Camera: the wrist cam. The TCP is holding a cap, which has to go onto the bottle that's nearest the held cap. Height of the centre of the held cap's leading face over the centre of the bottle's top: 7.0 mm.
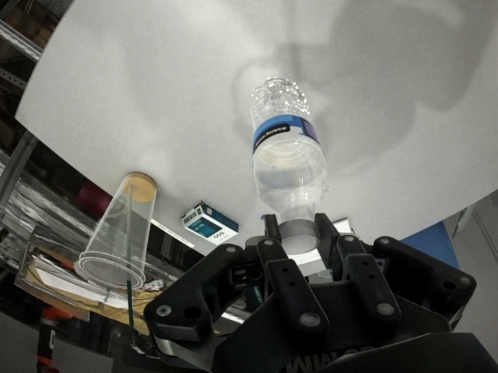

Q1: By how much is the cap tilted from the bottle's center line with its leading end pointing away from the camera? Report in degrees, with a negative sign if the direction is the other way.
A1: -6
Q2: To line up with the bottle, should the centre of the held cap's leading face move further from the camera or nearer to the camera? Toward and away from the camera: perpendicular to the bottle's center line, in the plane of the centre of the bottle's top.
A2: further
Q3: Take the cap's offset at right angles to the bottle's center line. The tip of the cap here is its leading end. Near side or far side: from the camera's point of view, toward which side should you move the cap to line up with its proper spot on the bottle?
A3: Far side
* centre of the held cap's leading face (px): [295, 229]
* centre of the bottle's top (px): [299, 226]
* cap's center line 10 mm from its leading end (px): [297, 243]
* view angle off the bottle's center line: 55°
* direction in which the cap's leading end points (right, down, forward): [-0.01, -0.78, 0.62]
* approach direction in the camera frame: [0.00, -0.71, 0.70]
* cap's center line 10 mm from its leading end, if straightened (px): [297, 242]
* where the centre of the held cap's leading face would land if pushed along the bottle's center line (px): [294, 221]
